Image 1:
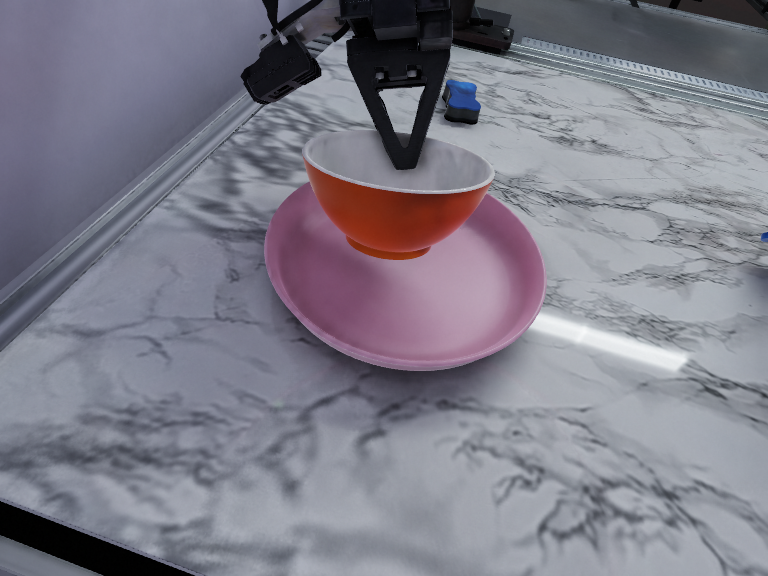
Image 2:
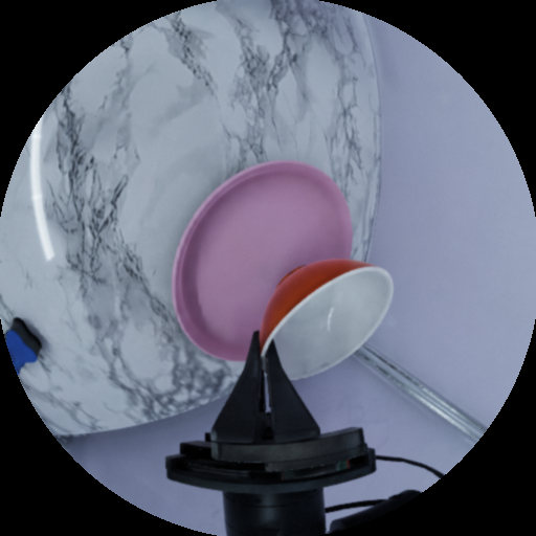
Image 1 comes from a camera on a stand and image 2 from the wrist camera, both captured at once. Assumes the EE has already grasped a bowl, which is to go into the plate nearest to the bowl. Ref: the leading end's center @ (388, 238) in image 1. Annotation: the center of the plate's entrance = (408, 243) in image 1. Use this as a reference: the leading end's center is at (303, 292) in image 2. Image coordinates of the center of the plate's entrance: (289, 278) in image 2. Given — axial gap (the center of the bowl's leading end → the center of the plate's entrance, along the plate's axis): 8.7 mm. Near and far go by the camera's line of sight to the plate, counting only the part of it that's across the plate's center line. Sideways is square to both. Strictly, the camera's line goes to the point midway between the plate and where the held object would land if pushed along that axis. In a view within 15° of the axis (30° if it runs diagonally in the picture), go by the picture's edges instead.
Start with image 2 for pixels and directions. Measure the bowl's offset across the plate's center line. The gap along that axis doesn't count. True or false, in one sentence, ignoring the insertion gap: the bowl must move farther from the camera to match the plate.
False, it must not move farther from the camera.

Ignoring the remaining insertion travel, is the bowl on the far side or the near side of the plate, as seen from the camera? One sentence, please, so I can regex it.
It is on the far side.

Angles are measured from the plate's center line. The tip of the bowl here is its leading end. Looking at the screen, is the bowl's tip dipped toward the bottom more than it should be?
No

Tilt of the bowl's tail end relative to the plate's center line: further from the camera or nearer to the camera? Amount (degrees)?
nearer, 8°

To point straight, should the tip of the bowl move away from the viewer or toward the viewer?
toward

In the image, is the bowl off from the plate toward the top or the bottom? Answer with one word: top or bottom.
bottom

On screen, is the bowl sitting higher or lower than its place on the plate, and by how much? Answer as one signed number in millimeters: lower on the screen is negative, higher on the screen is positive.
-3.3 mm

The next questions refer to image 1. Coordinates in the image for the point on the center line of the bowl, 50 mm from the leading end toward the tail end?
(398, 166)

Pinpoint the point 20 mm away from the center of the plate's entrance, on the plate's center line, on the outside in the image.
(413, 221)

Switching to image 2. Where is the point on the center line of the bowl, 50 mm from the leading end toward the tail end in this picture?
(332, 330)

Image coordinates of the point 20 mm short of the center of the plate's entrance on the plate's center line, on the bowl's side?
(305, 289)

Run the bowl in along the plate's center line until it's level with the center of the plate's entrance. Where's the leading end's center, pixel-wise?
(296, 288)

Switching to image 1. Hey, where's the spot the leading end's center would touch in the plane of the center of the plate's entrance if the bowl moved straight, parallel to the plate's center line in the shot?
(387, 247)

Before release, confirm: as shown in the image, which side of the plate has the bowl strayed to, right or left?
Left
